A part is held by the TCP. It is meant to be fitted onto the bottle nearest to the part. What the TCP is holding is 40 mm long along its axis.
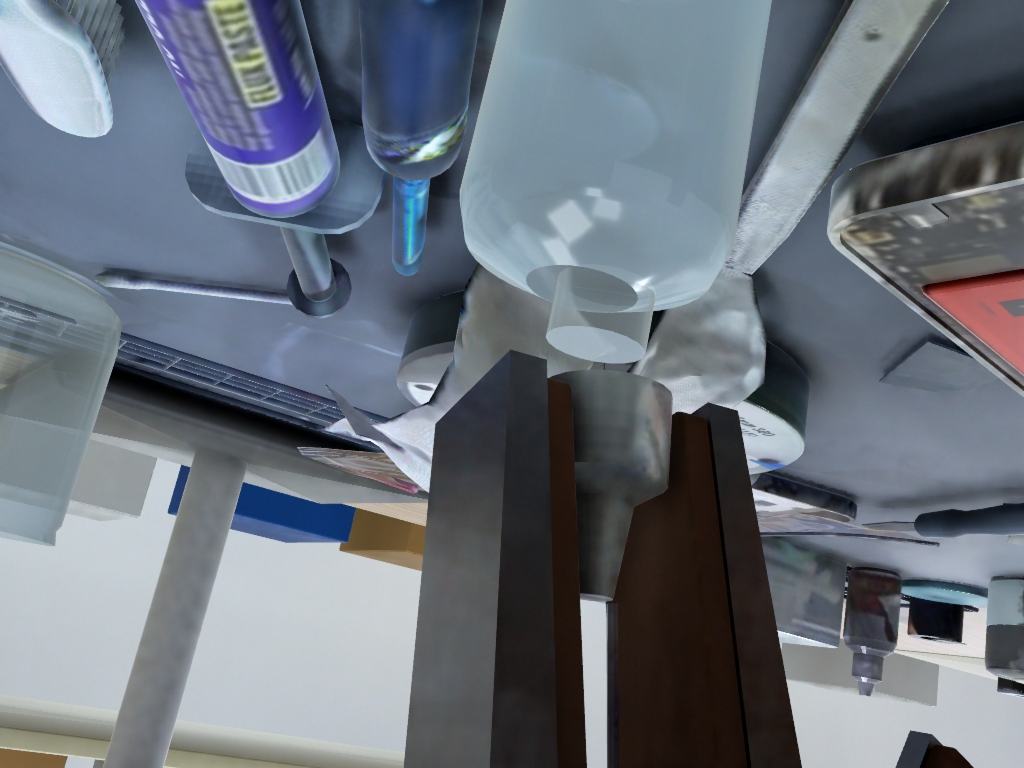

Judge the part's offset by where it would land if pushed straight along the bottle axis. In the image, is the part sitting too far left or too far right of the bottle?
Right
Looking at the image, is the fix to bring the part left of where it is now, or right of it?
The fix is to bring it left.
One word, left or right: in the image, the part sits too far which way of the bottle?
right
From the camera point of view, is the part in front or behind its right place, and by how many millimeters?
Behind, 3.8 mm
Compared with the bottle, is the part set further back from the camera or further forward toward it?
Further back
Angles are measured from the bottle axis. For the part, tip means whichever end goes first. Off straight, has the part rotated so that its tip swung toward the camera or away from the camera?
Away from the camera
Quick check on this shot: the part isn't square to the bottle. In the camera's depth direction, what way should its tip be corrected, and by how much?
Toward the camera, 4°
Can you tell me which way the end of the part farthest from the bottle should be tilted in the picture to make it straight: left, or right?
Left
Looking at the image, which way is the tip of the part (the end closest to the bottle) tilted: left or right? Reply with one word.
left
